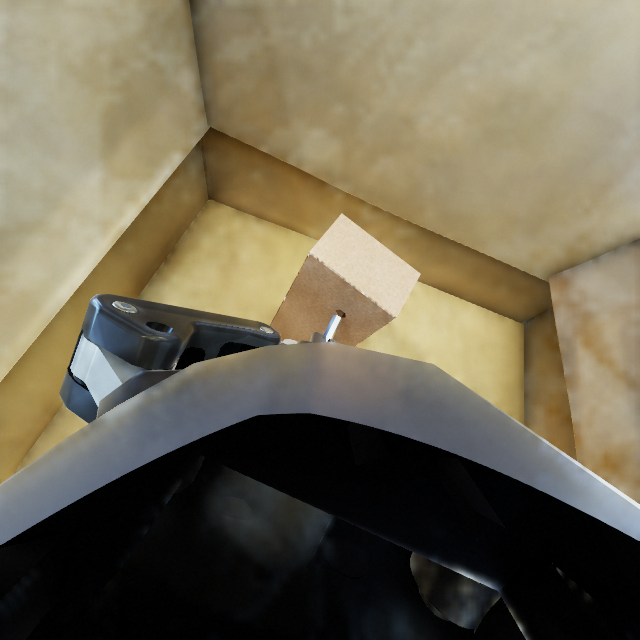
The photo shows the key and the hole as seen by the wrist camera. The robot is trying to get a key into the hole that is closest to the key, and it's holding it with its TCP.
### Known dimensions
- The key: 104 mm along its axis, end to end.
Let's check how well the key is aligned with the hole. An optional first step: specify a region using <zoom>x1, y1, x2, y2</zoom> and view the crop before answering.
<zoom>280, 280, 380, 380</zoom>
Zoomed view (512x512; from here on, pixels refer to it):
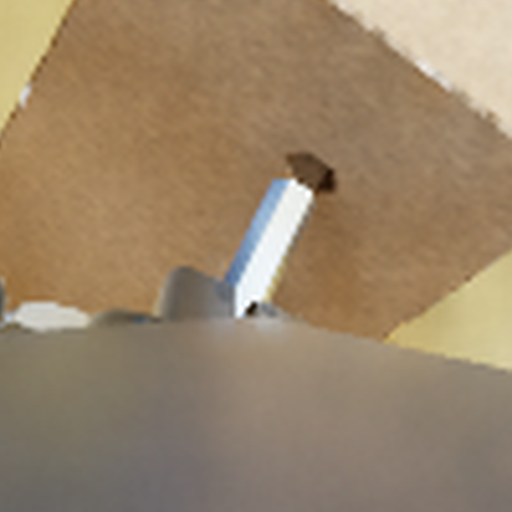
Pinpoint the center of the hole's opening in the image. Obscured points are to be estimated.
(310,172)
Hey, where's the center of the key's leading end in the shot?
(295,190)
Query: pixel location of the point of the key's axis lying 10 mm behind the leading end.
(256,270)
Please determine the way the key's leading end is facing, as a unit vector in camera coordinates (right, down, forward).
[0.43, -0.84, 0.35]
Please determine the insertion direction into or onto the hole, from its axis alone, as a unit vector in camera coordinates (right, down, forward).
[0.51, -0.72, 0.48]
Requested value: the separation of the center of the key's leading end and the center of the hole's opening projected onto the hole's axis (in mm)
4
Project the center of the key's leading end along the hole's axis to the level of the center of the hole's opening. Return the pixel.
(312,164)
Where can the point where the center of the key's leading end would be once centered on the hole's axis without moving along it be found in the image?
(293,197)
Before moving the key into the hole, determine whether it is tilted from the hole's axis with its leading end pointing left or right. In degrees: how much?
7° left
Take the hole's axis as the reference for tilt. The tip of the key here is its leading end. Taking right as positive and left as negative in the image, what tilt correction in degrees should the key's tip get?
7°
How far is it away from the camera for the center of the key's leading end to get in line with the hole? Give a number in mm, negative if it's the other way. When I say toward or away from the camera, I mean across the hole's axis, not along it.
+2
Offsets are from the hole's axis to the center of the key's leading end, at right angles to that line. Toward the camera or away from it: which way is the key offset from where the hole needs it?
Toward
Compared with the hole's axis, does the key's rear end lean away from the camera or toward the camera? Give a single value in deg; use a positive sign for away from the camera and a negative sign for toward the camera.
+8
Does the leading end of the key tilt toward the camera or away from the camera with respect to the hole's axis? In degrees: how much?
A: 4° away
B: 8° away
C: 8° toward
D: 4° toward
C
